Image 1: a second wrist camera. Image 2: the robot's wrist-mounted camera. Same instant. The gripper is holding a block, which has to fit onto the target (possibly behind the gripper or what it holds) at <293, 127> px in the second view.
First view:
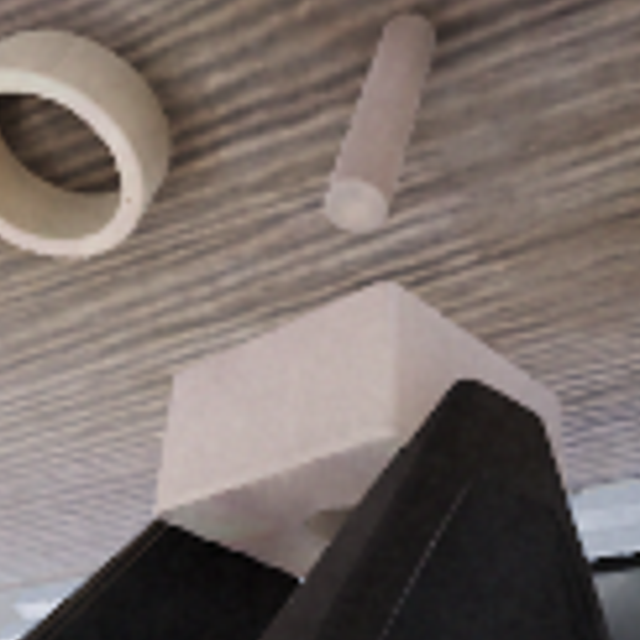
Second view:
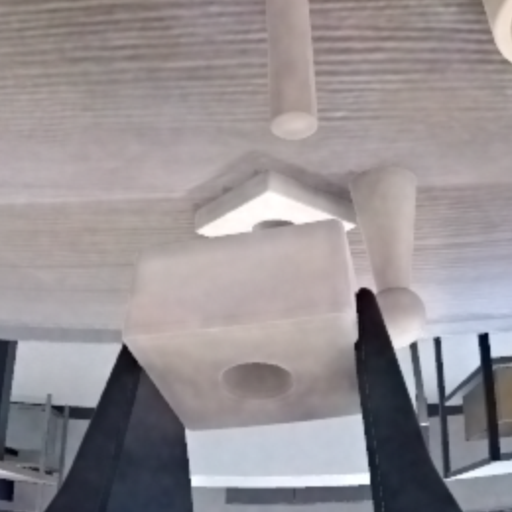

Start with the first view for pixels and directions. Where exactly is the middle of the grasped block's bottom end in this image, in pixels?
(365, 387)
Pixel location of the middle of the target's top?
(355, 207)
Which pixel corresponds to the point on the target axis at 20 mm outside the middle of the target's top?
(323, 307)
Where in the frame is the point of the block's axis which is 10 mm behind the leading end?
(362, 475)
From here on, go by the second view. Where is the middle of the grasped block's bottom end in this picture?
(258, 293)
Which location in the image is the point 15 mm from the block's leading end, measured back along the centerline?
(257, 378)
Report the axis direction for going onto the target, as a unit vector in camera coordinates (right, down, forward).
[0.03, -0.84, 0.54]
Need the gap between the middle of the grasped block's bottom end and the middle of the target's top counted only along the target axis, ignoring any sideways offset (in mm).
32.1 mm
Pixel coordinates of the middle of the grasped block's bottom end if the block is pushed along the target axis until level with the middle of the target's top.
(257, 119)
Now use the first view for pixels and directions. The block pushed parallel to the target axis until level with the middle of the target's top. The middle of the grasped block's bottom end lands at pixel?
(409, 210)
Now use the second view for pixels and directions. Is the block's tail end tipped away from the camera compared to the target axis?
No
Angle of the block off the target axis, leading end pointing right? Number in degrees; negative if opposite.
0
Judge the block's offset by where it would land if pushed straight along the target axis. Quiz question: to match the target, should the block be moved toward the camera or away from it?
Away from it
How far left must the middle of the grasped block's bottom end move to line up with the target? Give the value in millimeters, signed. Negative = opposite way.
-6.3
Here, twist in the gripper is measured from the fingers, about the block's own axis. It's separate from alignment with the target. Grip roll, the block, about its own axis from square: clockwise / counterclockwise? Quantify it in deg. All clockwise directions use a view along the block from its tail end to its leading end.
0°
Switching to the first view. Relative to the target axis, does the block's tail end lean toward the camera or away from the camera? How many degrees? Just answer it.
Away, 14°
